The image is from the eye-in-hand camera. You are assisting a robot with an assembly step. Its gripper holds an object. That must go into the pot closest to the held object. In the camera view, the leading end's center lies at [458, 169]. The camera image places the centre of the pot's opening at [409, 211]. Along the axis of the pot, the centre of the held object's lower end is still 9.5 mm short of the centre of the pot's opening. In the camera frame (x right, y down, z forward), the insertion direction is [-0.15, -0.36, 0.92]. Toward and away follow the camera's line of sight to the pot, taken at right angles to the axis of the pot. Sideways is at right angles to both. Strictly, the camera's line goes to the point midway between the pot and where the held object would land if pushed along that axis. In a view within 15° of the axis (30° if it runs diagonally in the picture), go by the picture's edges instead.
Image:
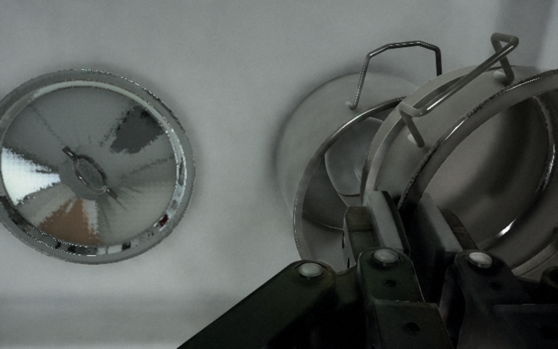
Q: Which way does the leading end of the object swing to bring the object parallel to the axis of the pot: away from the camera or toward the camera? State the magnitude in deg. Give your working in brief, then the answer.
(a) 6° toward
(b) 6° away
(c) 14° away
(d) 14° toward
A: If it were straight, the object would be seen about 34° from end-on
It's seen about 40° from end-on
Its back end leans 40 - 34 = 6° away from the camera, so its leading end points toward the camera
So: b
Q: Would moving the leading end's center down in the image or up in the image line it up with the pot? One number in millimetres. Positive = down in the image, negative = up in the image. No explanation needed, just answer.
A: 25.0
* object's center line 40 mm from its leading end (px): [525, 221]
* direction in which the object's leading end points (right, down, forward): [-0.23, -0.42, 0.88]
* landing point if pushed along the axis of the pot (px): [447, 161]
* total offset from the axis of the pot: 25.4 mm
